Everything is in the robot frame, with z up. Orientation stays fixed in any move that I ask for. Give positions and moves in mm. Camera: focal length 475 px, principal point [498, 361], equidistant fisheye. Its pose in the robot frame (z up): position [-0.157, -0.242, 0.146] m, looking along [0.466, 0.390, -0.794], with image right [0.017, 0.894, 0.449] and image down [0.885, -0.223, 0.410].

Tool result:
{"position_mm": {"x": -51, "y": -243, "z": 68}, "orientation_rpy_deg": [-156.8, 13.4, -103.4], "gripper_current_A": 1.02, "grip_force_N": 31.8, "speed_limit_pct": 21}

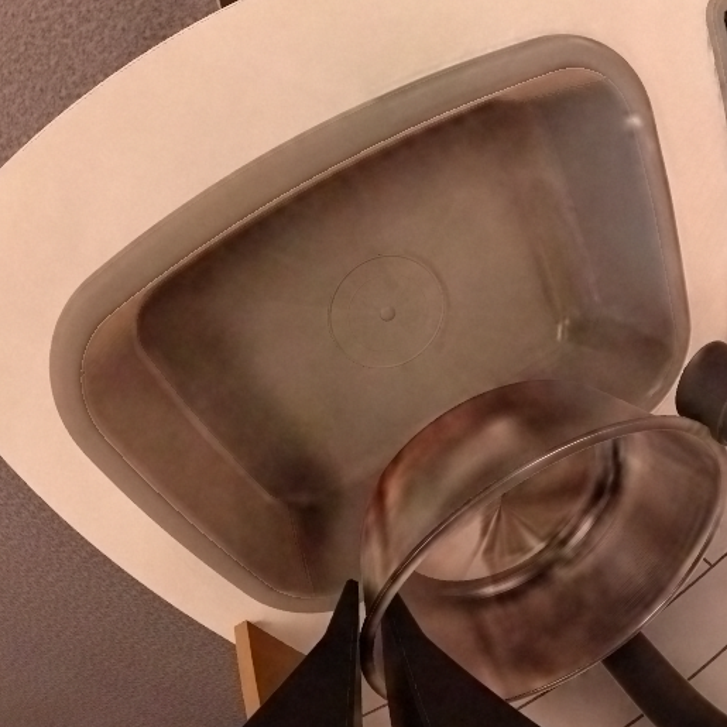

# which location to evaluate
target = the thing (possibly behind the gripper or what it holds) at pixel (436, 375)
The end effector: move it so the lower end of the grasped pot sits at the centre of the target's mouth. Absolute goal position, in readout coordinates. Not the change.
{"x": -85, "y": -250, "z": 33}

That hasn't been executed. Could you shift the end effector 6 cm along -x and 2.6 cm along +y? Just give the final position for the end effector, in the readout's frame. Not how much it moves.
{"x": -111, "y": -217, "z": 68}
